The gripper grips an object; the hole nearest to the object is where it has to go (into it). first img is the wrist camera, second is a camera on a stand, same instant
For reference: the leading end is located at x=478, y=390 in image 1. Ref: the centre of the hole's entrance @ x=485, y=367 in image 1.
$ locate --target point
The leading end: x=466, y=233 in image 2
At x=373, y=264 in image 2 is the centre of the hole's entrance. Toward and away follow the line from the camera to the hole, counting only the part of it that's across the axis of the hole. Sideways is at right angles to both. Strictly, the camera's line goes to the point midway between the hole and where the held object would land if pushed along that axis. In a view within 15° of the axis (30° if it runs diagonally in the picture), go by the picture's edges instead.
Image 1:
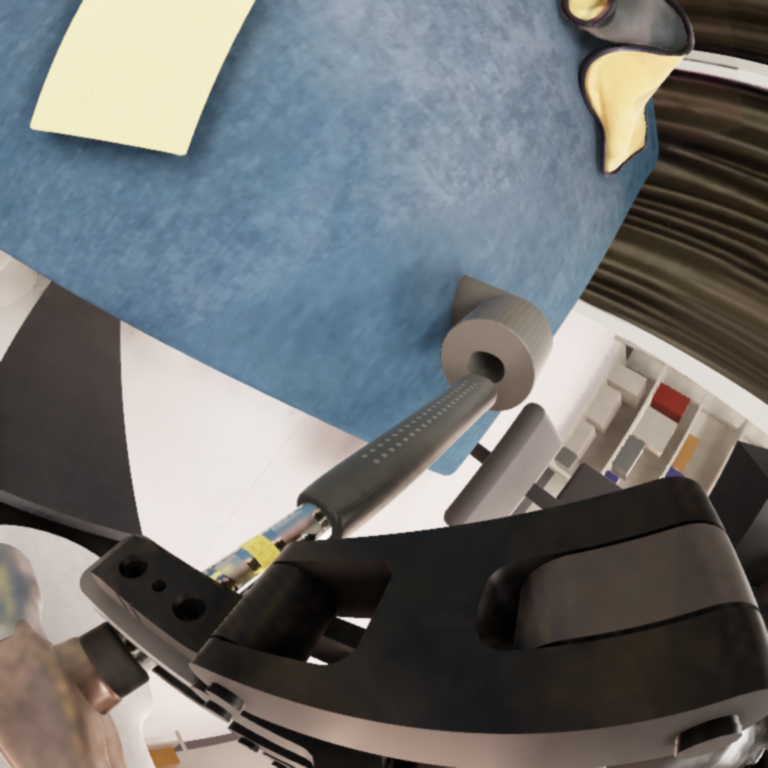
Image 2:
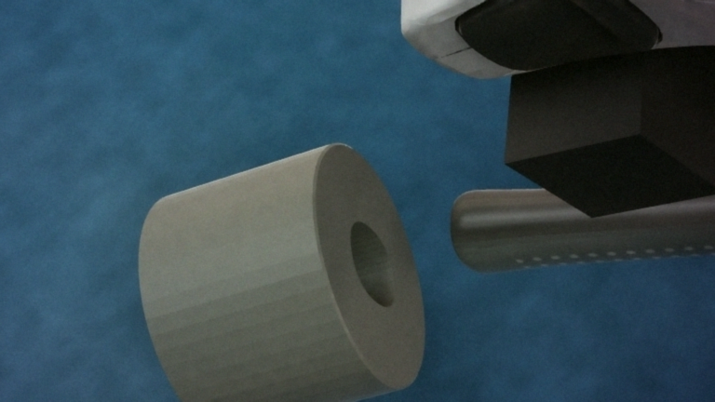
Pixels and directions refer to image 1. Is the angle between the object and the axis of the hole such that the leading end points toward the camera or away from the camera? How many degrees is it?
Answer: away, 12°
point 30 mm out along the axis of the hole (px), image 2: x=482, y=232
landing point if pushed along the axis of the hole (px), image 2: x=362, y=263
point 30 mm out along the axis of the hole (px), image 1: x=465, y=391
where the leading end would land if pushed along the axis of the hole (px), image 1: x=496, y=367
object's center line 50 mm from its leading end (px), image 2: x=664, y=219
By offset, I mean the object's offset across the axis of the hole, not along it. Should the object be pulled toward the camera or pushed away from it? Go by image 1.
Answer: pushed
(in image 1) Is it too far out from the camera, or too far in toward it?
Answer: Too far in toward the camera, 5.3 mm.
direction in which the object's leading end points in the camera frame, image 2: [-0.89, 0.07, 0.45]
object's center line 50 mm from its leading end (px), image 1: x=438, y=423
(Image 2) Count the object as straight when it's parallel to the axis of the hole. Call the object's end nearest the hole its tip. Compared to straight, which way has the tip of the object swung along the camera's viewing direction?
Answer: Away from the camera
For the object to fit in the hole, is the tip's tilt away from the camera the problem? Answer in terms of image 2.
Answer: Yes
